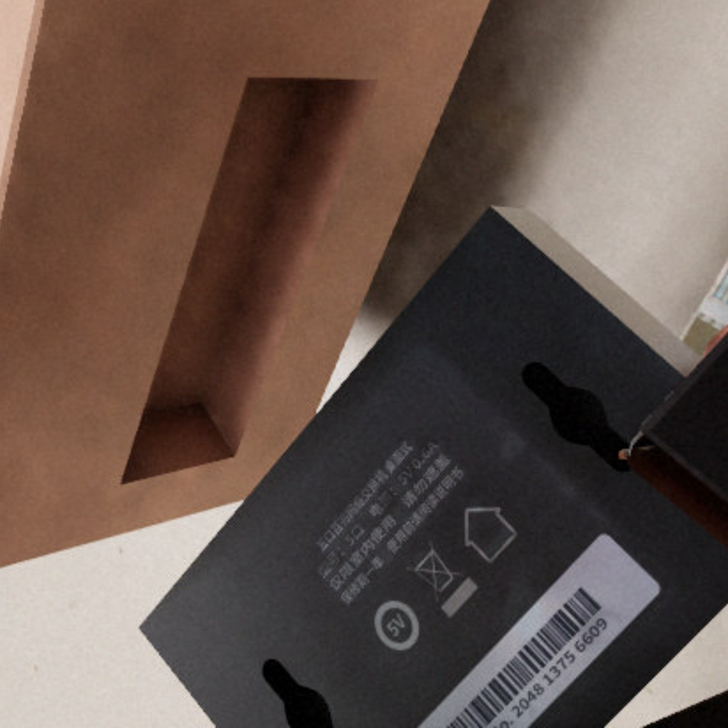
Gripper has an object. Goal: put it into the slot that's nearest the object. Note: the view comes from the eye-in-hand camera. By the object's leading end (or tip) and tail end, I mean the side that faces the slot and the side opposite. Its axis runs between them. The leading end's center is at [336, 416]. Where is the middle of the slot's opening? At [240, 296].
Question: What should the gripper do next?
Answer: Swing the object's tail end 8° left and 19° towards the camera, pivoting on its leading end. Twist it 22° counterclockwise, as seen from its tail end. Move the object 1 mm left and 2 mm towards the camera. Then guide it straight in.
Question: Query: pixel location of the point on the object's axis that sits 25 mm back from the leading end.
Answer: [458, 543]
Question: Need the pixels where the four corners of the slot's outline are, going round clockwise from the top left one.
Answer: [247, 77], [378, 79], [234, 456], [119, 485]
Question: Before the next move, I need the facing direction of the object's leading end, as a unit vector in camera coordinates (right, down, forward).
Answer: [-0.69, -0.64, 0.34]
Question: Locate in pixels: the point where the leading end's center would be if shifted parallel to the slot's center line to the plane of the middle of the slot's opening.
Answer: [251, 297]
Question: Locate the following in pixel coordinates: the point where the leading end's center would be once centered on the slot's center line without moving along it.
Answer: [325, 415]
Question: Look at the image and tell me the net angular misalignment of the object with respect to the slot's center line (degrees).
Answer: 20
